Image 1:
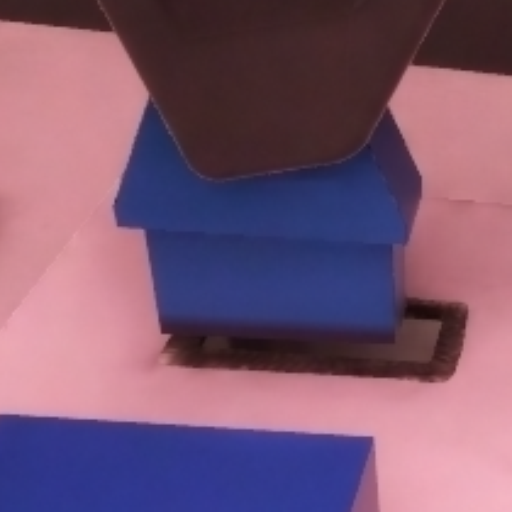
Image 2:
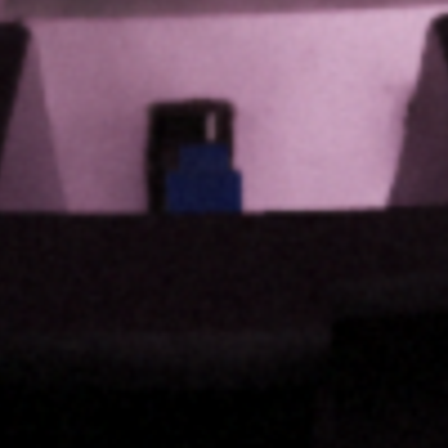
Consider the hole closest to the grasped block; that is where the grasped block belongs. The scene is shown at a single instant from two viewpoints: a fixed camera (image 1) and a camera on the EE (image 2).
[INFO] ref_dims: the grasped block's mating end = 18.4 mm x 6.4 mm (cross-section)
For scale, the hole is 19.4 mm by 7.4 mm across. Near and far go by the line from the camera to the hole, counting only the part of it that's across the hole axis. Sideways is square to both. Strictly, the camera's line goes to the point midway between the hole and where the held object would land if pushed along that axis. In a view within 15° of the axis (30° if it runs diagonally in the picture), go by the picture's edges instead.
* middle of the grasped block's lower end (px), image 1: [289, 319]
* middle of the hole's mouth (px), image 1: [325, 330]
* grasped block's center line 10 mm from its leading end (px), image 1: [279, 214]
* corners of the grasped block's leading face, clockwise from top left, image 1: [183, 294], [406, 306], [396, 344], [160, 333]
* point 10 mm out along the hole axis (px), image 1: [316, 234]
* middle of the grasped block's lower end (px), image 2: [205, 198]
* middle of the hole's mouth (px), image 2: [189, 175]
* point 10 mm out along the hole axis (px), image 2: [196, 213]
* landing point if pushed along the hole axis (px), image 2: [203, 189]
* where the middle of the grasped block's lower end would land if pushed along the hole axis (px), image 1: [291, 341]

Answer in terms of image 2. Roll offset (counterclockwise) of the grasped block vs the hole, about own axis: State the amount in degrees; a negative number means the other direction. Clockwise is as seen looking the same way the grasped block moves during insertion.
3

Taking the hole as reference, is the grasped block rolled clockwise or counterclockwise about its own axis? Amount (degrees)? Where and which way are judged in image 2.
3° counterclockwise

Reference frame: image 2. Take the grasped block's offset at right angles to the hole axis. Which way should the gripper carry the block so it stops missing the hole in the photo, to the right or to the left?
It should carry it to the left.

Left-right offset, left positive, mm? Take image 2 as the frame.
-1.6 mm

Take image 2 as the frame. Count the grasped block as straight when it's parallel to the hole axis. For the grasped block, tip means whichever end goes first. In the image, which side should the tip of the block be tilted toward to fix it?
Left

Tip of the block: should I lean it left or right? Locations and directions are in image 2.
Left.

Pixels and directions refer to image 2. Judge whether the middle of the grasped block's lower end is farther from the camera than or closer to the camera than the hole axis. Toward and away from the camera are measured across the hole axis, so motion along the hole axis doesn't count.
farther

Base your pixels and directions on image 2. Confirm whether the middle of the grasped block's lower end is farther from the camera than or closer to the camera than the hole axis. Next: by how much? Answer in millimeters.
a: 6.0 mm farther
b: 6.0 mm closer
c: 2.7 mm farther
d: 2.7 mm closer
c

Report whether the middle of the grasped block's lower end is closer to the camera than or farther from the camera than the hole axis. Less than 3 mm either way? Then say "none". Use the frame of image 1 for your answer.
none
